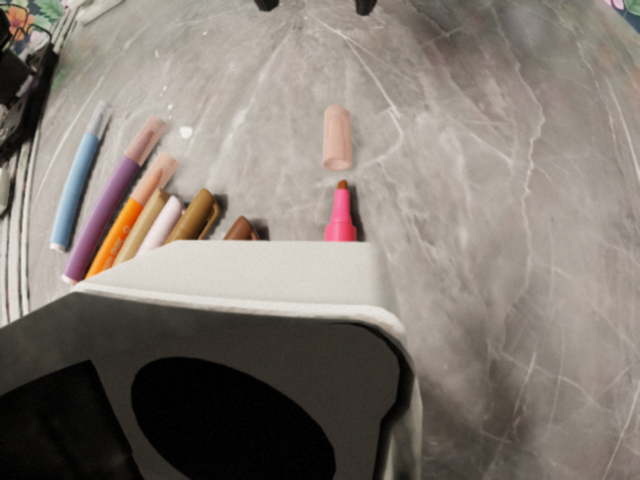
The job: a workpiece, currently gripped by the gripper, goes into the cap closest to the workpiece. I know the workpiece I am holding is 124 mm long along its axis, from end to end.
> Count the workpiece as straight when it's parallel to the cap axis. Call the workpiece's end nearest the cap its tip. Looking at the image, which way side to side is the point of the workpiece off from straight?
Right
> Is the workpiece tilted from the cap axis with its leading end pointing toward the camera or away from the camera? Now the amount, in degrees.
away, 1°
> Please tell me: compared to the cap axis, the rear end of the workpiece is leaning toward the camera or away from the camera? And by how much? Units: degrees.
toward, 1°
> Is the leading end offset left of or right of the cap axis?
right
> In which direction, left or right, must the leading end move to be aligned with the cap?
left
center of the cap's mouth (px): [336, 164]
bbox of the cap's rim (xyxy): [326, 159, 346, 169]
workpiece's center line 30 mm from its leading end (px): [341, 234]
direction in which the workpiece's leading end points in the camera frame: [0.06, -0.96, 0.28]
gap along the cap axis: 0.009 m
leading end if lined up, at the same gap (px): [336, 179]
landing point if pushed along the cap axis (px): [343, 164]
